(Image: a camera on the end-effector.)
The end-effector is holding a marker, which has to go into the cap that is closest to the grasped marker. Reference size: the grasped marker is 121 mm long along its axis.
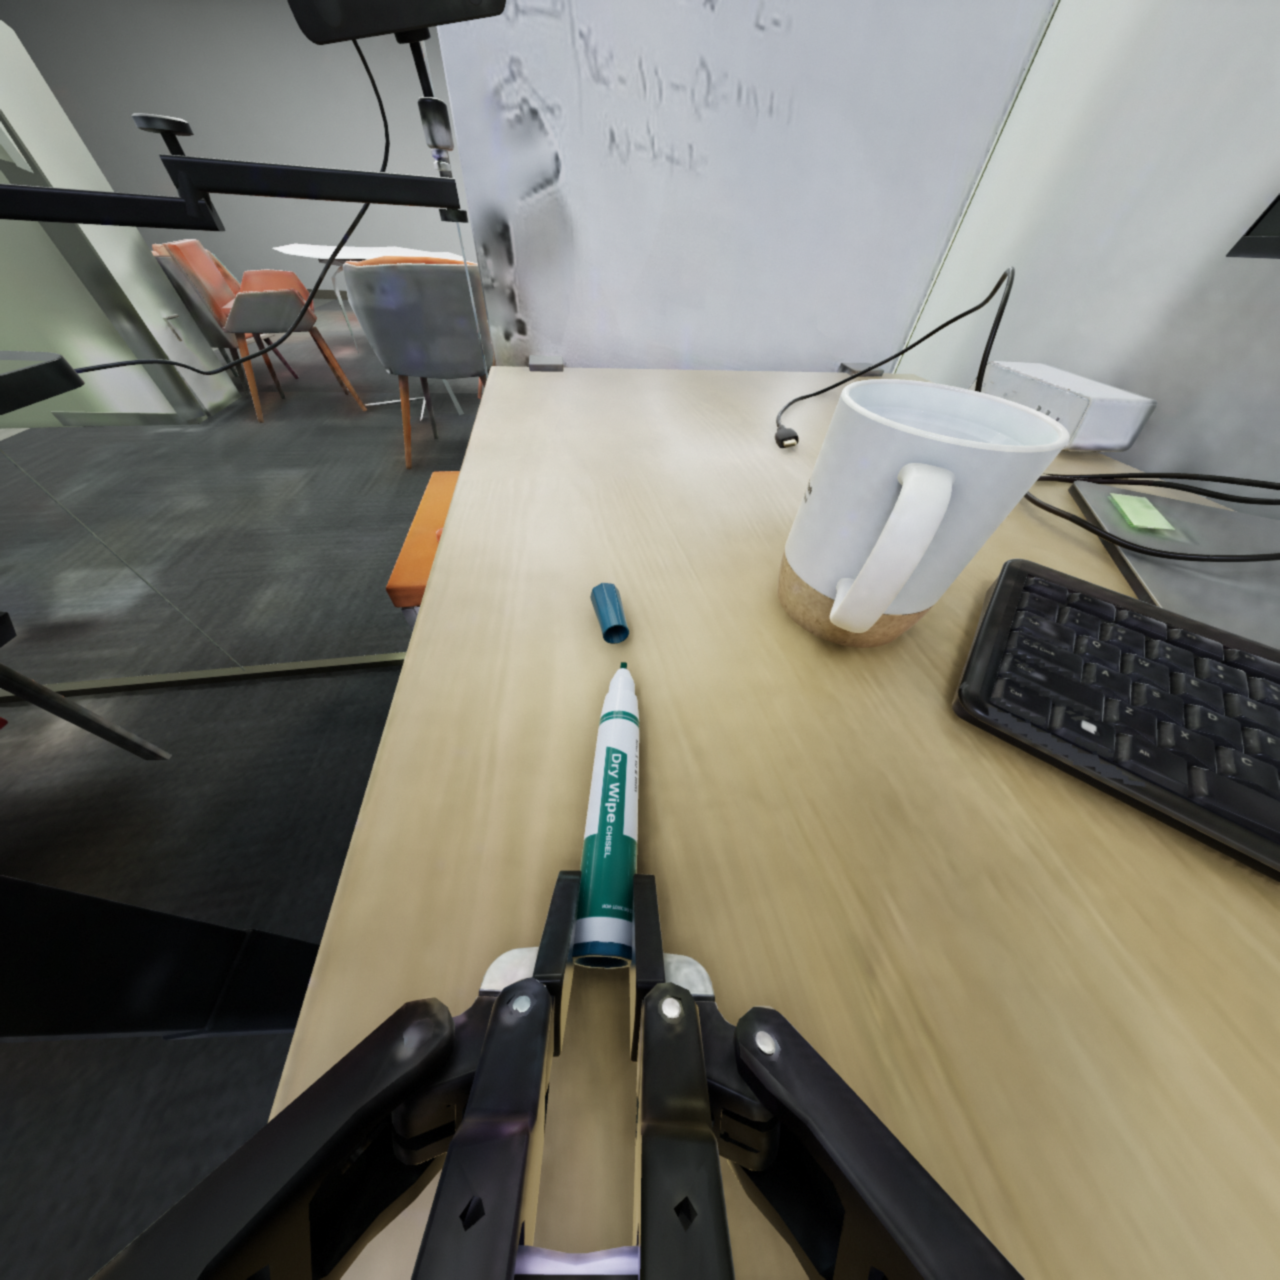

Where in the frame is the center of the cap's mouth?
(616, 634)

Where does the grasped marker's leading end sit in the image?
(623, 663)

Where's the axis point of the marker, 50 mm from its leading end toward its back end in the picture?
(617, 748)

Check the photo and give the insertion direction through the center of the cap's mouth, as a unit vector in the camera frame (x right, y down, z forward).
[-0.24, -0.71, 0.67]

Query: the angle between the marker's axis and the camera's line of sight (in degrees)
46°

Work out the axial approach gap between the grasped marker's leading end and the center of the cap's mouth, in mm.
18 mm

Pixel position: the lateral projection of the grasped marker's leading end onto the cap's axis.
(623, 658)

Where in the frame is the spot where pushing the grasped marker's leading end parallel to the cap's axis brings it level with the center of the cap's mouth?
(617, 638)

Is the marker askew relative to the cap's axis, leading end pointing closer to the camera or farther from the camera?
Farther

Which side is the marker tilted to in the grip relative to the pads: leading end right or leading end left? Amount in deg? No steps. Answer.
Right, 1°

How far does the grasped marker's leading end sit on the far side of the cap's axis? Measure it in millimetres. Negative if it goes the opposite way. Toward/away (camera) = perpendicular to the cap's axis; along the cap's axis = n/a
4

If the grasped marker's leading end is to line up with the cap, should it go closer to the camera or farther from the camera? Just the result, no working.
Closer

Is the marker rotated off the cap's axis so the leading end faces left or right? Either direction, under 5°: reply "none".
Right

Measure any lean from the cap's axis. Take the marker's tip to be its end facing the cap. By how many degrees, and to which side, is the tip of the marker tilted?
14° to the right
